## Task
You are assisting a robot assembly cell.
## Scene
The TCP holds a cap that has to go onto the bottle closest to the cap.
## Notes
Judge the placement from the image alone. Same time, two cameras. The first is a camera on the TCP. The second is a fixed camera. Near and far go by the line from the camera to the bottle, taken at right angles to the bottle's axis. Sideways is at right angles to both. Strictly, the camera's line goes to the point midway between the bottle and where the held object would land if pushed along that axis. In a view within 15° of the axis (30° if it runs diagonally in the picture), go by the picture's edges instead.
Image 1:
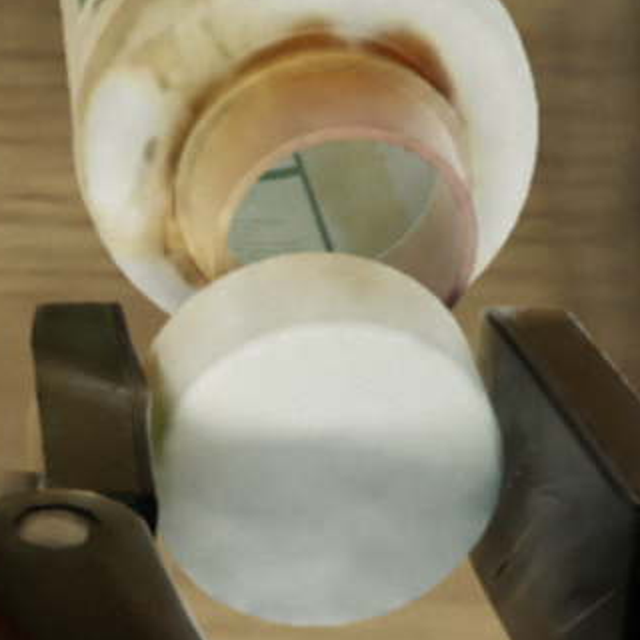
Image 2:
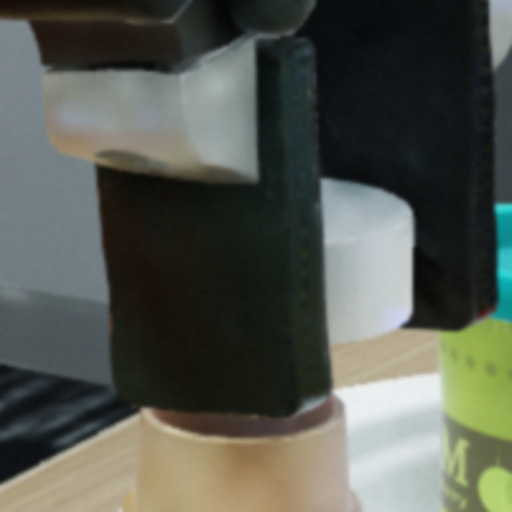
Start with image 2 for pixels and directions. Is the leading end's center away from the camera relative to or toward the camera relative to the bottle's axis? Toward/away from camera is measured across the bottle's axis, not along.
toward
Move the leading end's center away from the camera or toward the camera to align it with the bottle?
away
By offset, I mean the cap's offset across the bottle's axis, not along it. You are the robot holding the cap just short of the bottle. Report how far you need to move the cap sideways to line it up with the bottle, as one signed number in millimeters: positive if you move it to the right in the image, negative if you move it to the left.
-3.7 mm
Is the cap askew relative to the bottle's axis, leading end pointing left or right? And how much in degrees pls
left, 1°
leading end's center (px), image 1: (302, 403)
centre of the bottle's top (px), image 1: (345, 249)
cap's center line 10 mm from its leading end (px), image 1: (325, 472)
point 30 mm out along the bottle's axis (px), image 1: (415, 434)
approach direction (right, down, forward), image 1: [0.01, -0.41, 0.91]
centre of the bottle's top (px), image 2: (242, 406)
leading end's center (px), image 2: (279, 312)
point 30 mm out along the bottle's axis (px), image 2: (245, 136)
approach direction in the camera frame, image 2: [0.04, 0.93, 0.36]
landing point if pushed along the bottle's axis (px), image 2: (277, 431)
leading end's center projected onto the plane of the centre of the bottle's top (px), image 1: (280, 326)
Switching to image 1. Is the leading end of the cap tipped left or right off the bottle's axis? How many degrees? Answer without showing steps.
left, 1°
